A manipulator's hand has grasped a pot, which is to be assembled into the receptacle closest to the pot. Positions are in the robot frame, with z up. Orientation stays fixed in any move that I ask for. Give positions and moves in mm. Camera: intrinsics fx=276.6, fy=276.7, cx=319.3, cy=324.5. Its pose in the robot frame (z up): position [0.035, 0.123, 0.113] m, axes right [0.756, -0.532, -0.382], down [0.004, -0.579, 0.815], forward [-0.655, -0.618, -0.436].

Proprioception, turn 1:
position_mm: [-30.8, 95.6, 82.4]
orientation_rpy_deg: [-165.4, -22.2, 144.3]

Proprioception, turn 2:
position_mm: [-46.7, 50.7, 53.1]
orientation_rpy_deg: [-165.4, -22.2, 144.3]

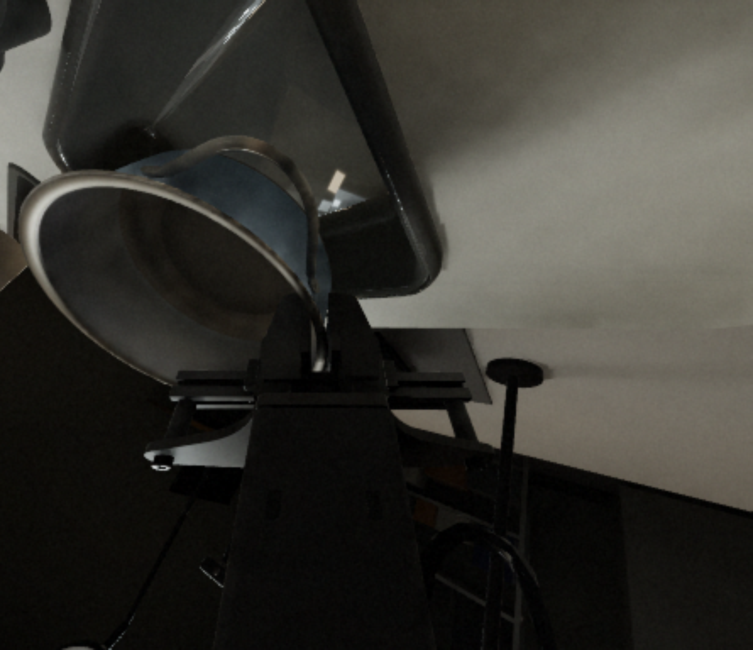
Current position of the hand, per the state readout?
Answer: [-46.7, 50.7, 53.1]
